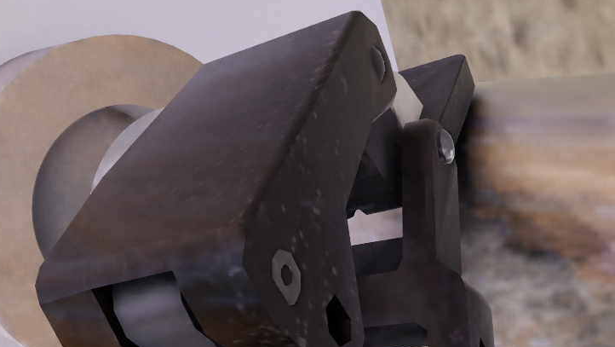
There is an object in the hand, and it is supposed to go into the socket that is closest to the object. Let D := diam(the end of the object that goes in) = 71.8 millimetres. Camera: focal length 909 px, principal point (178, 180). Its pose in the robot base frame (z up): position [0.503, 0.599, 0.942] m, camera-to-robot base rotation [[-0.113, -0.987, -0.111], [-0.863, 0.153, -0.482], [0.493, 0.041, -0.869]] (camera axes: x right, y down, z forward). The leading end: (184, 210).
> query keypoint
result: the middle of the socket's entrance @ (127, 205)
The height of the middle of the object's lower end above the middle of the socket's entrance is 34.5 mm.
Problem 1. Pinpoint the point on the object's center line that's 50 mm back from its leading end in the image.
(269, 225)

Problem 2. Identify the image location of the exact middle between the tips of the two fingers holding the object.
(498, 238)

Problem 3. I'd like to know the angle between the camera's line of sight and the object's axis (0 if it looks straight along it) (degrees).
30 degrees

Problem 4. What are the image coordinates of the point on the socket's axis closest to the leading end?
(173, 212)

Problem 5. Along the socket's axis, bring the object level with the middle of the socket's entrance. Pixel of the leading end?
(137, 203)

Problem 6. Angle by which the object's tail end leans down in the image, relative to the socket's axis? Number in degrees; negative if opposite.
1

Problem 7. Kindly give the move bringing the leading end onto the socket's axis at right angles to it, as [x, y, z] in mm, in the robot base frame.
[-0.1, 4.0, 0.0]

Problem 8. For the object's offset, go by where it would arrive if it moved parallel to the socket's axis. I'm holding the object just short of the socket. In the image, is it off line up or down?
up

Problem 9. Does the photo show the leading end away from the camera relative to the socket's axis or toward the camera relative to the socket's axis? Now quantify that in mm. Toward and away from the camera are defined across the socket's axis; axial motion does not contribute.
away, 4 mm

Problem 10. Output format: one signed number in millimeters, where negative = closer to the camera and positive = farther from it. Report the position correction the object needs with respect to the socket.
-4

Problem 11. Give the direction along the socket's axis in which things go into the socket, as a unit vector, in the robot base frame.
[0.00, 0.00, -1.00]

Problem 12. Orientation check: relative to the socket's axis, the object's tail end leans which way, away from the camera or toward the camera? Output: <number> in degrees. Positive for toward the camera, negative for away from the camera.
0

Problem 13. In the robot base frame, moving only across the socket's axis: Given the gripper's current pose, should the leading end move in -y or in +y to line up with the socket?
+y

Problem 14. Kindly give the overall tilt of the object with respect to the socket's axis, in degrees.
1 degree
